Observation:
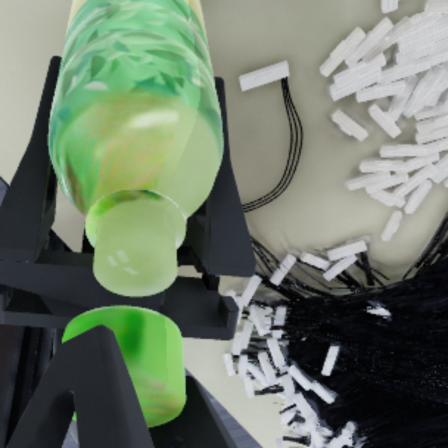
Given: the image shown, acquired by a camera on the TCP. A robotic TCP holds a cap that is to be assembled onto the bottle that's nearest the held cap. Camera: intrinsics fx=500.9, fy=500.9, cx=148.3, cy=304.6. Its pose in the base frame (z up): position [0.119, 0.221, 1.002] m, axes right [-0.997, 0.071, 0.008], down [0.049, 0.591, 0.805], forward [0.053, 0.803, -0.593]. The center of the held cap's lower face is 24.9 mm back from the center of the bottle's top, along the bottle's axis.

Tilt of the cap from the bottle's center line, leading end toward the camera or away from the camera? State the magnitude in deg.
toward, 2°
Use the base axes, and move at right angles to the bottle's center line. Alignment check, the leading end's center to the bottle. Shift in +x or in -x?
-x
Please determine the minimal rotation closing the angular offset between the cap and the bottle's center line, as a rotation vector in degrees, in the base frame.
[2, 0, 0]
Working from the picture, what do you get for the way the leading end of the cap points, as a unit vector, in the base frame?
[0.00, -0.03, -1.00]
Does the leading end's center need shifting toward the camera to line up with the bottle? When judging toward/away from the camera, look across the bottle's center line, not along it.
no
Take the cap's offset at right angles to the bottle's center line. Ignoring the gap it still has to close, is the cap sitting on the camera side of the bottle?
Yes
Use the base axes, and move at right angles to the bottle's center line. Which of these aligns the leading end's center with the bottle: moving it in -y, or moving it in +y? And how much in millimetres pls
+y, 3.4 mm
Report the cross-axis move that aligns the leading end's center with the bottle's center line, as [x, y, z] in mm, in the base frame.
[-2.7, 3.4, 0.0]
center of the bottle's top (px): [135, 271]
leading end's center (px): [122, 338]
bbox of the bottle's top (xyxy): [93, 242, 177, 297]
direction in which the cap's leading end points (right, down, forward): [-0.01, -0.82, 0.57]
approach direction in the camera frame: [-0.01, -0.80, 0.59]
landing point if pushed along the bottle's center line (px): [124, 264]
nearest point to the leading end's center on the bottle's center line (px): [134, 345]
